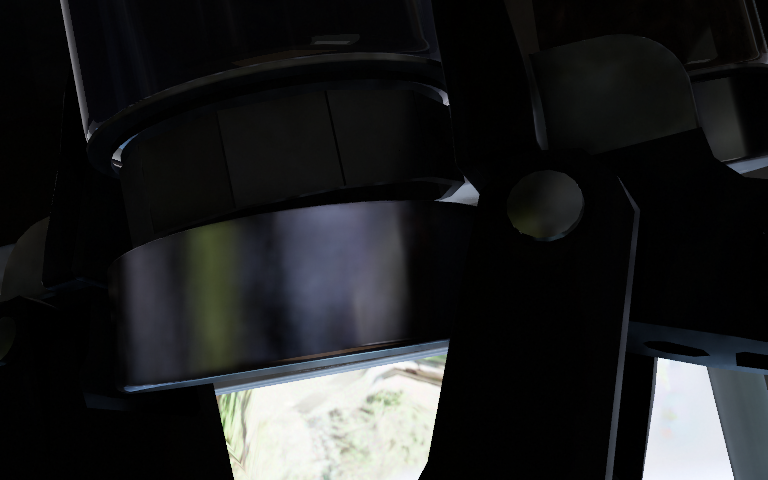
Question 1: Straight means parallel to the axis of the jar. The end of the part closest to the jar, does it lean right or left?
It leans right.
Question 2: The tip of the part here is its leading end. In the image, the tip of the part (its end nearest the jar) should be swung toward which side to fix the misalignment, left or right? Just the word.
left
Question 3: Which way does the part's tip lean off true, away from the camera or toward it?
Away
